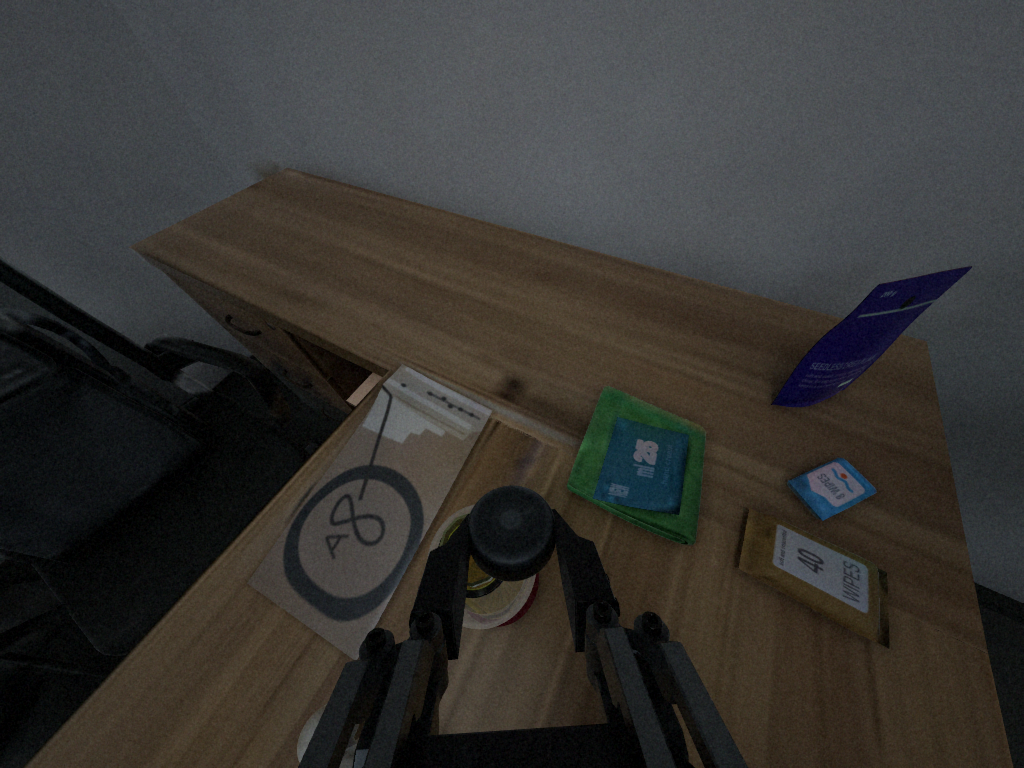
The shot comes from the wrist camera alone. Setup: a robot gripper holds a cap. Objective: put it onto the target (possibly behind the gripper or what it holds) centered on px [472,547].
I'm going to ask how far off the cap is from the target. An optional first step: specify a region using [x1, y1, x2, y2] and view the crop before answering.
[380, 400, 640, 660]
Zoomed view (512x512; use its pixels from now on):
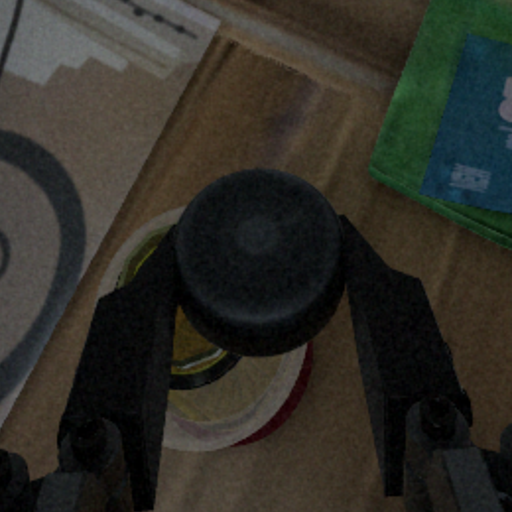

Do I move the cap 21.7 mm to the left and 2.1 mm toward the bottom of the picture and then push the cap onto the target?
No. Tilt the cap's tail end 19 degrees toward the bottom of the picture, pivoting on its leading end. Then make that move, and slide it straight on.

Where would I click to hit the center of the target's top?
[181, 289]

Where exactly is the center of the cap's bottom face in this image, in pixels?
[260, 265]

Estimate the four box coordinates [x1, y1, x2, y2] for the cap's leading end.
[174, 191, 346, 359]

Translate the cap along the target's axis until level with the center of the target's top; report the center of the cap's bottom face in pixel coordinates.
[262, 280]

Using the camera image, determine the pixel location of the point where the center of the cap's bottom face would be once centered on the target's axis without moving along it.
[169, 275]
